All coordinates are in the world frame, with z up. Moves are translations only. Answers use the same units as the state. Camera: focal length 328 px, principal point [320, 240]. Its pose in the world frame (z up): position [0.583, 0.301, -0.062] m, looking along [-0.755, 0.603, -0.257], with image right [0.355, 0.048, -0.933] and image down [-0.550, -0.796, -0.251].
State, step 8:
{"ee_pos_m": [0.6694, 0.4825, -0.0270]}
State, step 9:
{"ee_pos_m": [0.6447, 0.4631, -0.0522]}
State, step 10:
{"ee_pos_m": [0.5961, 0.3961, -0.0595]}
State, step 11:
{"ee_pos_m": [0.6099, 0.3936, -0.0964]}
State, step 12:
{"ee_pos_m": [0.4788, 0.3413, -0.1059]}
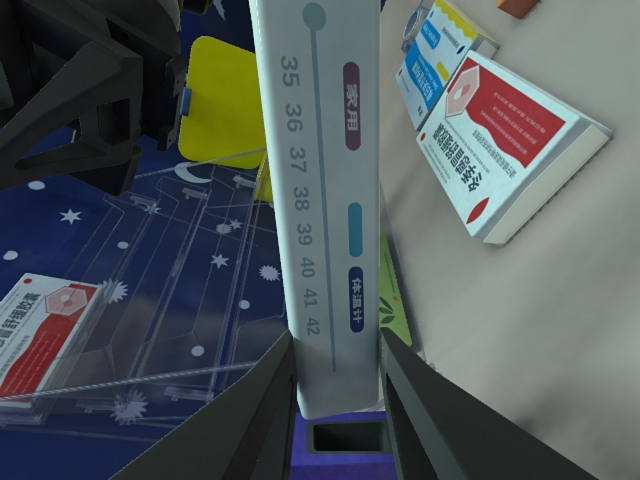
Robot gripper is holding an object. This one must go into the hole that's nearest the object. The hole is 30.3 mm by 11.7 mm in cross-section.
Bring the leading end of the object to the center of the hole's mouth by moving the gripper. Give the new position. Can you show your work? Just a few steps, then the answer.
Now at [0.4788, 0.3413, -0.1059]
Move by [-0.0165, -0.0077, -0.0120]
x: 0.4788 - 0.0165 = 0.4623
y: 0.3413 - 0.0077 = 0.3336
z: -0.1059 - 0.0120 = -0.1179
Answer: [0.4623, 0.3336, -0.1179]
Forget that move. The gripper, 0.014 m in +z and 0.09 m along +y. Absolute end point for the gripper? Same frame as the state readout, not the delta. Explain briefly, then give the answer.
Now at [0.4788, 0.3413, -0.1059]
Move by [0.0000, 0.0900, 0.0140]
x: 0.4788 + 0.0000 = 0.4788
y: 0.3413 + 0.0900 = 0.4313
z: -0.1059 + 0.0140 = -0.0919
Answer: [0.4788, 0.4313, -0.0919]
